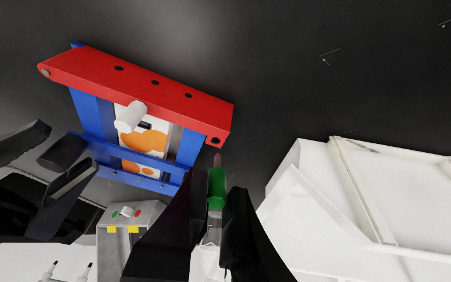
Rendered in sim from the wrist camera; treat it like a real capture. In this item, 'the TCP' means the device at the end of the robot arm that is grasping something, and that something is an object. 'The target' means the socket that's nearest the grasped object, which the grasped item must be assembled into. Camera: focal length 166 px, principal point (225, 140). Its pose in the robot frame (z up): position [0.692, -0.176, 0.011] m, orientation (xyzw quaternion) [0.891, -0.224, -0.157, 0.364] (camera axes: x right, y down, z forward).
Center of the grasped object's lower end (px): (217, 154)

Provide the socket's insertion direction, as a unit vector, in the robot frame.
[0.00, 0.00, -1.00]
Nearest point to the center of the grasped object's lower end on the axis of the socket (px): (213, 147)
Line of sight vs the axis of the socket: 47 deg

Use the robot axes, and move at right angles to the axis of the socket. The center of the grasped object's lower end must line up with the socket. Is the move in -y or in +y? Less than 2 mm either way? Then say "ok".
+y

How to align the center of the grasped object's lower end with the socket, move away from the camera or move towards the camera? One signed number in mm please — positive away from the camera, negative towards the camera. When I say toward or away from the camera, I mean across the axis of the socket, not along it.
-8

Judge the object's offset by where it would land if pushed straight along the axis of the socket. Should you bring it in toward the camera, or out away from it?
In toward the camera
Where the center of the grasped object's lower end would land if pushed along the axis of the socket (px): (219, 147)

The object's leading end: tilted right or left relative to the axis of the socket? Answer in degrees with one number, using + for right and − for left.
-5

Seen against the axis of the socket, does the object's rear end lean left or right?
Right

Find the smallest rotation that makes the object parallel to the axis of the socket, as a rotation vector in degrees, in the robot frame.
[7, -12, 0]
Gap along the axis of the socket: 8 mm
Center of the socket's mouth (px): (215, 140)

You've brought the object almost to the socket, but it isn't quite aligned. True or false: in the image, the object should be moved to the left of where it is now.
True

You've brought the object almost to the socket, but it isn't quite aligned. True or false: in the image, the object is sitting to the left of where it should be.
False
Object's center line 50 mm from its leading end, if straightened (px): (207, 207)

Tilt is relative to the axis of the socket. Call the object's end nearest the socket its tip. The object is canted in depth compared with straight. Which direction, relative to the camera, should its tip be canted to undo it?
Toward the camera
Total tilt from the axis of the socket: 14 deg
